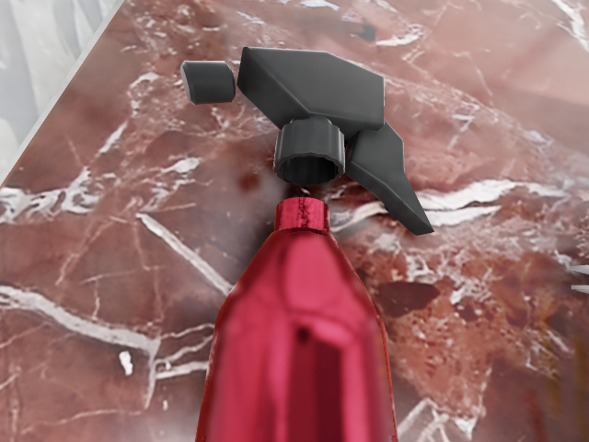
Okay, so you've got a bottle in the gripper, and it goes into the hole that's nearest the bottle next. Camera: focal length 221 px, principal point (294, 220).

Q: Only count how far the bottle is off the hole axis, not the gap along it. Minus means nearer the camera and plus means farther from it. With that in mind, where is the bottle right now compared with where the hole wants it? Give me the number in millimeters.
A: +5.5 mm

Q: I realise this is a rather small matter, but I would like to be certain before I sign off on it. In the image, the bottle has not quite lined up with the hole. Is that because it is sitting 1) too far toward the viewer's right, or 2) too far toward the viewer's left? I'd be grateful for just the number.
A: 2

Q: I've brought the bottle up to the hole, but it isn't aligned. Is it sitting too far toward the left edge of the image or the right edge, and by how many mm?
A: The left edge, 1.9 mm

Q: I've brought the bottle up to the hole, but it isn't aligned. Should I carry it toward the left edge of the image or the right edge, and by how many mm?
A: The right edge, 1.9 mm

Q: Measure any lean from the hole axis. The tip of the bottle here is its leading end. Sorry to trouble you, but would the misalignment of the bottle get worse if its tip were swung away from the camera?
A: Yes
